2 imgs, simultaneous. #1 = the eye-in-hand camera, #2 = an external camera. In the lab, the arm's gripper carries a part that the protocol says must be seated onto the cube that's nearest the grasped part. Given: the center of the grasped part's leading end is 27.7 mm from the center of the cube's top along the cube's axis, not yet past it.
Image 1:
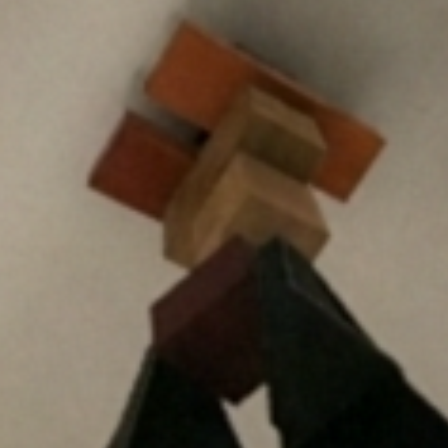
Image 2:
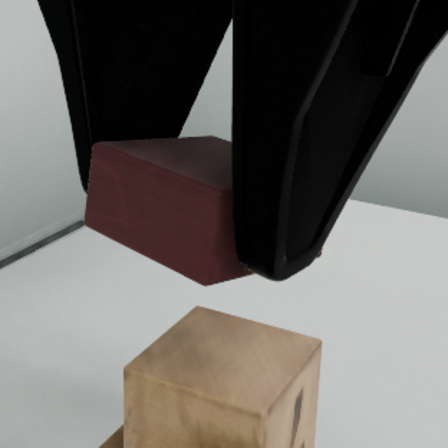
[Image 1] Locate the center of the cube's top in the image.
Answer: [264, 255]
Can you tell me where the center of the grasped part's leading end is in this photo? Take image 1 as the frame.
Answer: [231, 299]
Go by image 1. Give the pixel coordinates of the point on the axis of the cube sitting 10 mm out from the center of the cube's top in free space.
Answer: [269, 275]
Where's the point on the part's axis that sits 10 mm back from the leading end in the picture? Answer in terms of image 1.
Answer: [238, 329]
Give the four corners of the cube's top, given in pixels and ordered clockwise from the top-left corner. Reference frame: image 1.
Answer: [248, 192], [333, 236], [280, 315], [194, 275]
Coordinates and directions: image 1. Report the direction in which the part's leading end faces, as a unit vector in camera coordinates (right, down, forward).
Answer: [-0.18, -0.39, 0.90]
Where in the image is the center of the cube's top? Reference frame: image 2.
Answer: [226, 351]
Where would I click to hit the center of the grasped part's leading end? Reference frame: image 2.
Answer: [202, 242]
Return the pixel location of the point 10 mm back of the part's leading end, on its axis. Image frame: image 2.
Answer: [211, 185]
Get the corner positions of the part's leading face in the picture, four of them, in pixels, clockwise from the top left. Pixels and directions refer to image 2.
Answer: [80, 225], [201, 207], [322, 259], [204, 289]
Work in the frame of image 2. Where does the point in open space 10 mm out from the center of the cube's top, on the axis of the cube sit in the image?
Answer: [227, 304]
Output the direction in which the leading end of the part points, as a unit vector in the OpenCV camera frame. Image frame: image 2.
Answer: [-0.15, 0.96, 0.22]
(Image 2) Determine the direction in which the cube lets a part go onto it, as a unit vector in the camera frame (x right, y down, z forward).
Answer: [-0.02, 0.96, 0.29]
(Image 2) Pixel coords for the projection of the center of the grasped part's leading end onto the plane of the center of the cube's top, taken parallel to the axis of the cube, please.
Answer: [200, 386]
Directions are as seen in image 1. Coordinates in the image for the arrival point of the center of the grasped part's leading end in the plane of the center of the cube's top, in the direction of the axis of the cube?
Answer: [222, 240]
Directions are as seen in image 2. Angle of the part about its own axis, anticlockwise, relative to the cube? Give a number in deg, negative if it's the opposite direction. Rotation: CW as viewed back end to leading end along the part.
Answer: -16
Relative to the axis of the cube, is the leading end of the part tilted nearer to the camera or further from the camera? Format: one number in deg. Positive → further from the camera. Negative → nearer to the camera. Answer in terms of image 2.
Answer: -4
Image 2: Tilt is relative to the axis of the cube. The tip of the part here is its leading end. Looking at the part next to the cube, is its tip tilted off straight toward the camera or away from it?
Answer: Its tip is tilted off toward the camera.
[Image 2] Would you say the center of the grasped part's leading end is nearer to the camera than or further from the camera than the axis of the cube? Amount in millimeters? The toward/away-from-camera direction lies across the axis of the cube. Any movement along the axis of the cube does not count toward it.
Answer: 13 mm nearer
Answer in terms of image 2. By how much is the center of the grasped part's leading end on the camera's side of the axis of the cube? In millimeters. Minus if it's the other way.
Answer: 13
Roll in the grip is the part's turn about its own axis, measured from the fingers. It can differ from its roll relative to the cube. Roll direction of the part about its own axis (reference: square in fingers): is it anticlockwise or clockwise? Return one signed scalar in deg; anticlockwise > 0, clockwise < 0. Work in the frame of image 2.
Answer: -2
